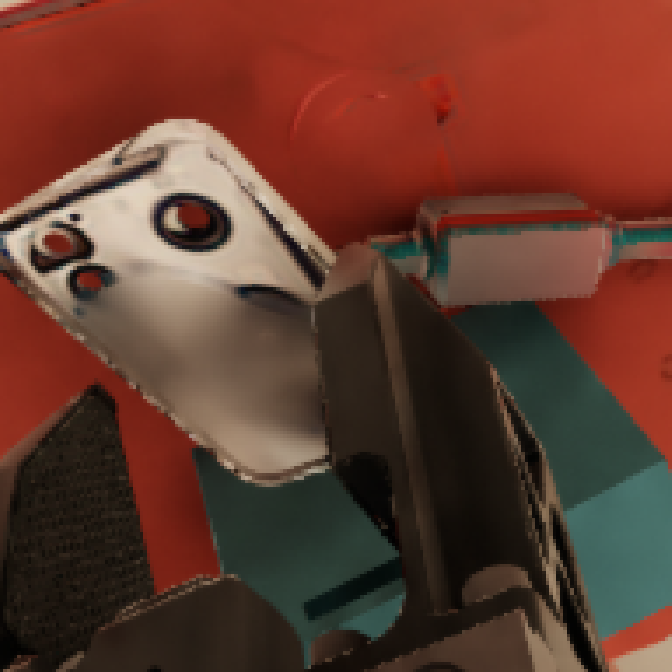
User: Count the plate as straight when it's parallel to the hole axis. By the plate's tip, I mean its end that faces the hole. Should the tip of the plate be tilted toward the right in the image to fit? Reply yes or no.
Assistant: no
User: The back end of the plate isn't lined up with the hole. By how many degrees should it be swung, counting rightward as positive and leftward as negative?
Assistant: +14°
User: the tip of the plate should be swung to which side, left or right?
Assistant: left
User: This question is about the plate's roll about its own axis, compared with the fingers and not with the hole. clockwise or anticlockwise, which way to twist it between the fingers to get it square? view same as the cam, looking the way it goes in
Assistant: anticlockwise
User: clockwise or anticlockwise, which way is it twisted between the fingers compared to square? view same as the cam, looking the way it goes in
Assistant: clockwise
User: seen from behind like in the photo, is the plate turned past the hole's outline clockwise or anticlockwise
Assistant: clockwise
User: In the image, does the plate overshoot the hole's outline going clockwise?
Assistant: Yes.
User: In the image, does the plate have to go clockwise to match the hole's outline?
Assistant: No.
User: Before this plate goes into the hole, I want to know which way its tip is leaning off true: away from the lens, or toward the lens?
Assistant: Away from the lens
